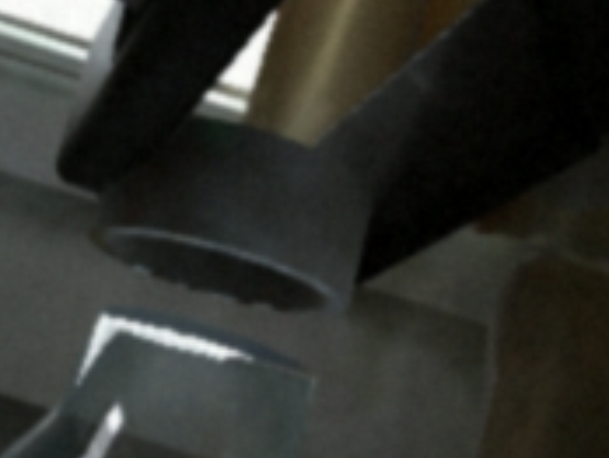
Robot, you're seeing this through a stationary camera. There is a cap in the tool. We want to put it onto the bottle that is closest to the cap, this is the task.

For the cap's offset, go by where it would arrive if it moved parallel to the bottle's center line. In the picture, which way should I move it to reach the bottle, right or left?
right
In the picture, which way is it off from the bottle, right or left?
left
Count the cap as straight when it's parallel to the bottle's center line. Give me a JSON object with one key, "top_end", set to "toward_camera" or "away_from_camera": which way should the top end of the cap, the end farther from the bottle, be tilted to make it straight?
{"top_end": "toward_camera"}
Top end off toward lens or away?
away
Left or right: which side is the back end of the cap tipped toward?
Left
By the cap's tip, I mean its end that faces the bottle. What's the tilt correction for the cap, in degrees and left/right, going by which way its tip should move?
2° left
